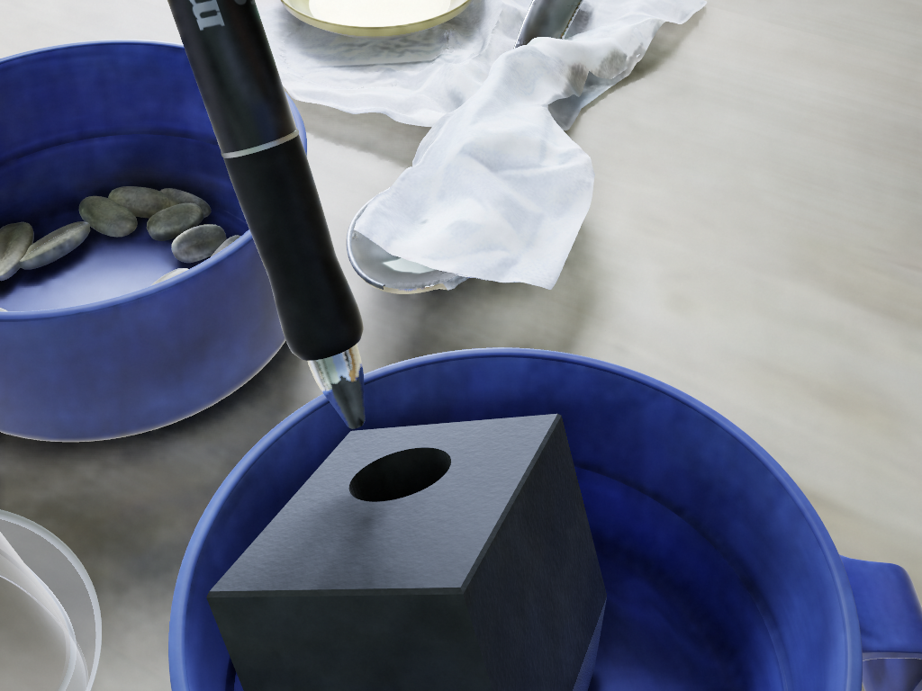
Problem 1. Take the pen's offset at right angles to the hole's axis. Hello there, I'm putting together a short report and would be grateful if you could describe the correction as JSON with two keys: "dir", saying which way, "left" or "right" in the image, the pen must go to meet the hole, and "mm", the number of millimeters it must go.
{"dir": "right", "mm": 4.2}
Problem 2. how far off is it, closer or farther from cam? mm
farther, 1.4 mm
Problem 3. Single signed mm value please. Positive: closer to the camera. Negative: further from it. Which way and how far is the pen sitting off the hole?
-1.4
